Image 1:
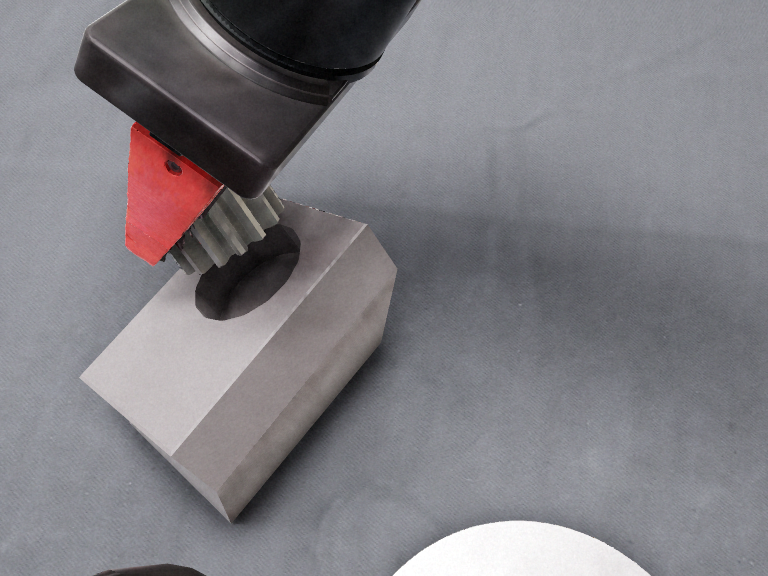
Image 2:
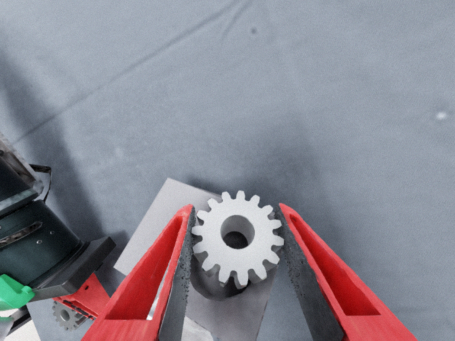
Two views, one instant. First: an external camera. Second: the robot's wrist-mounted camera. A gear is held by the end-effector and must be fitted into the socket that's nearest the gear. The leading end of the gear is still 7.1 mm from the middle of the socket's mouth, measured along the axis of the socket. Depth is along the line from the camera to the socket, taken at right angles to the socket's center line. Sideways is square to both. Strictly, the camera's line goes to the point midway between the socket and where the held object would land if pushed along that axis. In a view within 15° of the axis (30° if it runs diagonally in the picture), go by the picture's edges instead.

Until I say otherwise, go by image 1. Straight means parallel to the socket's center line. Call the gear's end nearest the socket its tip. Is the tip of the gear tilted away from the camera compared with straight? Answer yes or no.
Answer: no
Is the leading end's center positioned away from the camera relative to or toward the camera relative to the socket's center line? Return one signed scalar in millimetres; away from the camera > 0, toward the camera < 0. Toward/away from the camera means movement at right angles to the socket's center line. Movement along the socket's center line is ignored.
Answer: 11.0
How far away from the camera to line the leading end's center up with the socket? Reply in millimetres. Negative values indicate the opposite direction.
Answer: -11.0
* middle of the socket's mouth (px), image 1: (246, 270)
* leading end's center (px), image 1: (233, 237)
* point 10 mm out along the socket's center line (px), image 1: (230, 251)
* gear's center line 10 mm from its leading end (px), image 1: (216, 214)
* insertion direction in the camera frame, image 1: [0.44, 0.62, 0.65]
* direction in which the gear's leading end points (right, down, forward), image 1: [0.47, 0.75, 0.46]
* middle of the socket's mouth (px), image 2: (220, 257)
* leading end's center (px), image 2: (234, 244)
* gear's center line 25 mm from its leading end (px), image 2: (237, 231)
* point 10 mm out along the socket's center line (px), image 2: (215, 256)
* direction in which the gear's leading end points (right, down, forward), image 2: [-0.02, 0.57, 0.82]
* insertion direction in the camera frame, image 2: [0.19, 0.46, 0.87]
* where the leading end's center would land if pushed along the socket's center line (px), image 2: (236, 246)
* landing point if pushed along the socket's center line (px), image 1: (244, 250)
